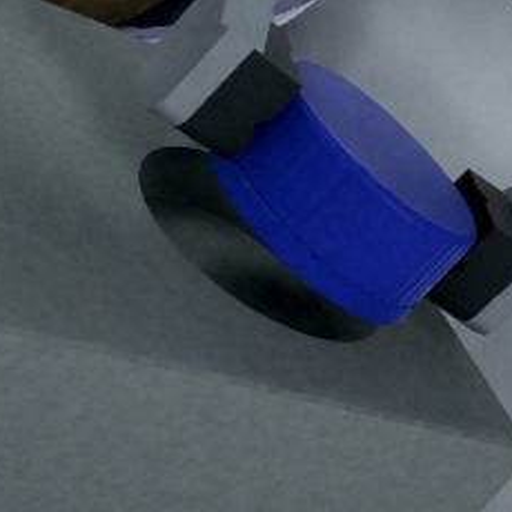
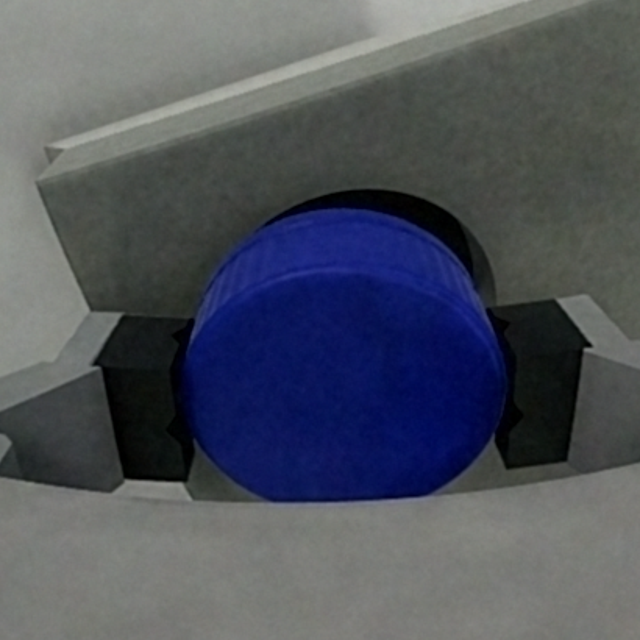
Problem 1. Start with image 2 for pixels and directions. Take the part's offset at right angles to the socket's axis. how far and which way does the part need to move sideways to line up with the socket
3 mm right
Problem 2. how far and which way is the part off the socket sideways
3 mm left
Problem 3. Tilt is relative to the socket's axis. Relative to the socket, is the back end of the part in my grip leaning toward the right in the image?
No
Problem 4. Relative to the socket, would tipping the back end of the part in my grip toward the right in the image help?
Yes
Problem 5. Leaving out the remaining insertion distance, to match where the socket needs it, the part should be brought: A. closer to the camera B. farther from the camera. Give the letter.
B
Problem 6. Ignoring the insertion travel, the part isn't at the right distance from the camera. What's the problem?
It's too close to the camera.
